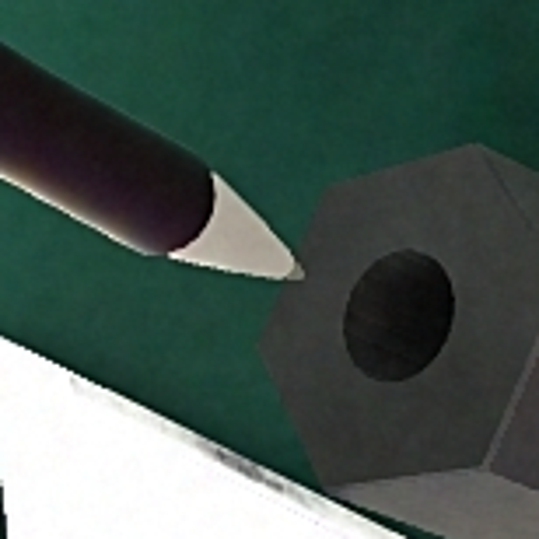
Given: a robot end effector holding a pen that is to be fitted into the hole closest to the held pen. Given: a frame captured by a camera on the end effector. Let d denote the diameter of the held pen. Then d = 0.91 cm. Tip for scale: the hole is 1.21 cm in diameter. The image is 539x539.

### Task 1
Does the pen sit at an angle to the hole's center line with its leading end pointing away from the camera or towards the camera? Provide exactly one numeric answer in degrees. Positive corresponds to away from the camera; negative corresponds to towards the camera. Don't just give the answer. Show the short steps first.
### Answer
If it were straight, the pen would be seen about 46° from end-on
It's seen about 34° from end-on
Its tail end leans 46 - 34 = 12° towards the camera, so its leading end points away from the camera
Answer: +12
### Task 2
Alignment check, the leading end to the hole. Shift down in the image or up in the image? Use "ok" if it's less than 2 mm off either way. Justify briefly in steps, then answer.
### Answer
Leading end at [301, 275], hole at [397, 315]
Gap along the axis ≈ 12.3 mm
Pushed straight in, it lands at [398, 317]
Its miss has a component of 2.0 px down in the image
Scale that way ≈ 11.27 px/mm
Offset = 2.0 / 11.27 = 0.2 mm
Answer: ok
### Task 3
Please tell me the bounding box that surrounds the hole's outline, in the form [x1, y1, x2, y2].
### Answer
[343, 249, 453, 382]
